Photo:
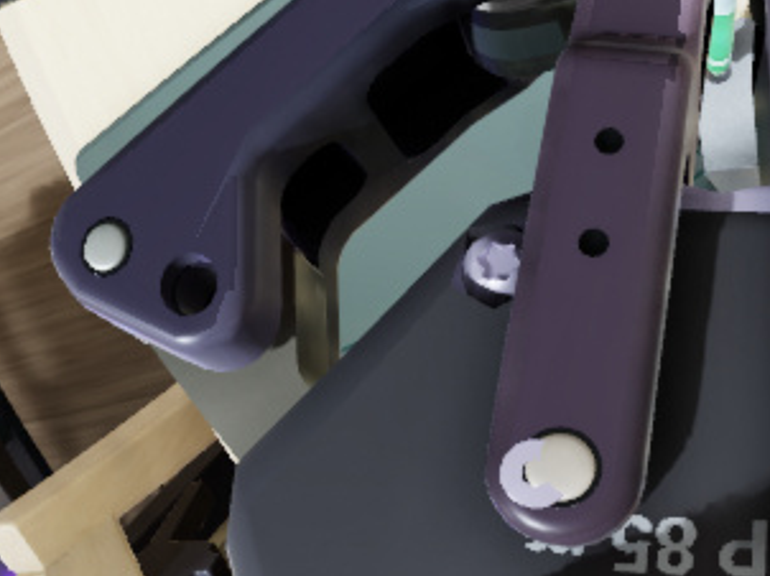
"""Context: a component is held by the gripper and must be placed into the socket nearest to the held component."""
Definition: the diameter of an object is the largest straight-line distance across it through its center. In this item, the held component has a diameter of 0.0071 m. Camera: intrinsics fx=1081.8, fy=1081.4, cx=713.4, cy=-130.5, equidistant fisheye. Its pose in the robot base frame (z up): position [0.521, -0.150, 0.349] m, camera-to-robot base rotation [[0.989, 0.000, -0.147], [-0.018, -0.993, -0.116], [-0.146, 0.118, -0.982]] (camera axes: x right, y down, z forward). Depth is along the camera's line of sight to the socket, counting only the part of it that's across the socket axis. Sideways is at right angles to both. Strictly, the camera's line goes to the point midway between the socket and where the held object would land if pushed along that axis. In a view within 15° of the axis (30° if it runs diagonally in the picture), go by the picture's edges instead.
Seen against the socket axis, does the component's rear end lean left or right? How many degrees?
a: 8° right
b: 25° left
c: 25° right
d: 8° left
a
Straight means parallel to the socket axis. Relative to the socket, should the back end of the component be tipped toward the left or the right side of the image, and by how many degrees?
Toward the left side, 8 degrees
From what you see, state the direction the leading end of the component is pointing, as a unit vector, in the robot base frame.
[-0.15, -0.57, -0.81]
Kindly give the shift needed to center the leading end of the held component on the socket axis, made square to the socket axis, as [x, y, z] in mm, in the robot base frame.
[-0.2, 1.6, -1.0]
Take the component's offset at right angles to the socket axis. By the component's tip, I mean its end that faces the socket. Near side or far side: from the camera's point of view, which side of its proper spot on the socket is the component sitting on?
Near side
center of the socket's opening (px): (717, 69)
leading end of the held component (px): (716, 73)
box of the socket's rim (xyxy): [702, 55, 732, 83]
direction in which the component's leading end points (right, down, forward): [-0.02, 0.47, 0.88]
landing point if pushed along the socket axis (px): (717, 75)
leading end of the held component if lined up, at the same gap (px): (716, 66)
